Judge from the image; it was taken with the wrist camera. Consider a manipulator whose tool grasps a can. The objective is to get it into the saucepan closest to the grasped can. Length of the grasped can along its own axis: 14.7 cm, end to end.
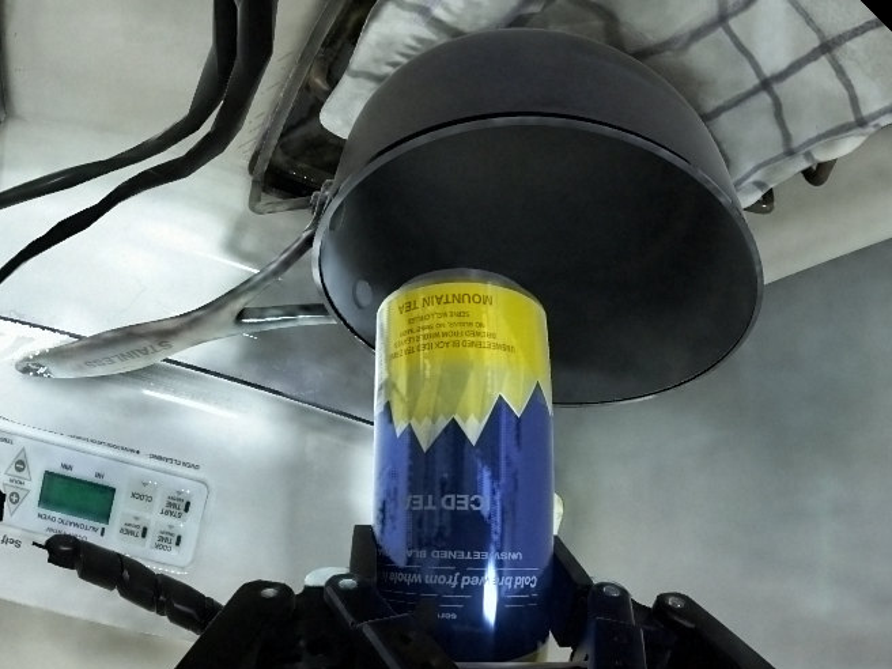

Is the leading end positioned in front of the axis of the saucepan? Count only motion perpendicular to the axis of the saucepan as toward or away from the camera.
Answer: yes
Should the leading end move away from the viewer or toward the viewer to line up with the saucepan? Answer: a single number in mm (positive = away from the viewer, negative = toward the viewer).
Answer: 8.9
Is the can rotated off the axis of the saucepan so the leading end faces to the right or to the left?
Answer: left
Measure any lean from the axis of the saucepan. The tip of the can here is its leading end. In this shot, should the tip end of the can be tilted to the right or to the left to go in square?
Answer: It should be tilted to the right.
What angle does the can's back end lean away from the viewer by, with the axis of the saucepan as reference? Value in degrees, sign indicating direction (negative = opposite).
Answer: 9.6
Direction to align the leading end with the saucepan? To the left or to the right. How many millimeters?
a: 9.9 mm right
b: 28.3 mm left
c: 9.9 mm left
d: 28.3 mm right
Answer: d
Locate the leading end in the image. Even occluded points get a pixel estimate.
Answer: (460, 302)
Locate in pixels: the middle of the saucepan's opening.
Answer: (540, 306)
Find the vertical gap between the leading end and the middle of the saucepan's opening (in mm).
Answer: 8.0 mm
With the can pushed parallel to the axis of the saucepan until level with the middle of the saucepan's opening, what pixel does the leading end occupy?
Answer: (462, 284)
